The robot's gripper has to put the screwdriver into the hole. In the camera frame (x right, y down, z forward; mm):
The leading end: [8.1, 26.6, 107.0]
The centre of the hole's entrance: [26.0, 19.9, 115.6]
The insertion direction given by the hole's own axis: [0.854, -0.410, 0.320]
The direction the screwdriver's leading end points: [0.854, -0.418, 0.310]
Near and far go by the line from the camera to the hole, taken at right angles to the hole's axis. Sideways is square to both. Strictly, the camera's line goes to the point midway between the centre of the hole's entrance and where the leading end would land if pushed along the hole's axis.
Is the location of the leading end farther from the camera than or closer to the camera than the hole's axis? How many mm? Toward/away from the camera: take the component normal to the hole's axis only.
2.4 mm closer
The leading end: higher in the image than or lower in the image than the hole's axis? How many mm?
1.0 mm higher
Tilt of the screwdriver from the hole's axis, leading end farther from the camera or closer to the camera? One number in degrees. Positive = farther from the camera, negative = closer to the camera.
-1
